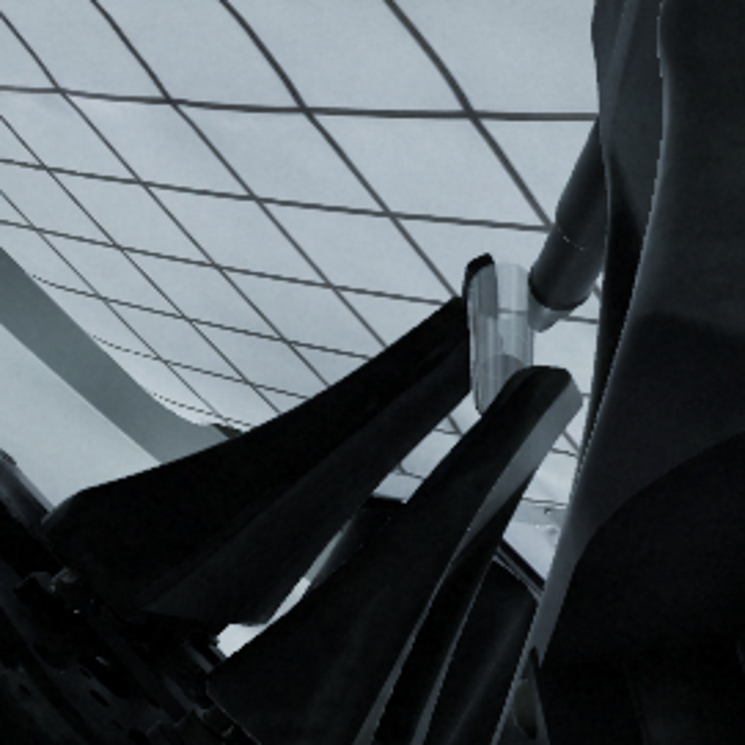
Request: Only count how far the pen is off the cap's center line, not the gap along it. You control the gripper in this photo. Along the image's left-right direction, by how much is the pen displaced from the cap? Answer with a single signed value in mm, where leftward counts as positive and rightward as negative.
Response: -5.3 mm

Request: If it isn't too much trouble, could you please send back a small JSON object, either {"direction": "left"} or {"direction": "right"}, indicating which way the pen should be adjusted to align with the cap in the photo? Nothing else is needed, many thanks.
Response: {"direction": "left"}

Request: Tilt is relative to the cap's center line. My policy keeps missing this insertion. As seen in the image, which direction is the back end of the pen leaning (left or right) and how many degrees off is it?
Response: Right, 9 degrees

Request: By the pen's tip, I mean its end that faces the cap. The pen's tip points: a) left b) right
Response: a

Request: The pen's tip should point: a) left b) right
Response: b

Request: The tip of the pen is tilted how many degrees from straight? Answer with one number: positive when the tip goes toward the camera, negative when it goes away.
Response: -5°

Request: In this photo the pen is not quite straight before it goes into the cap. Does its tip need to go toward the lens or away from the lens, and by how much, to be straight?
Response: Toward the lens, 5°

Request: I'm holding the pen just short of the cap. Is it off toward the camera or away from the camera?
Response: It's off toward the camera.
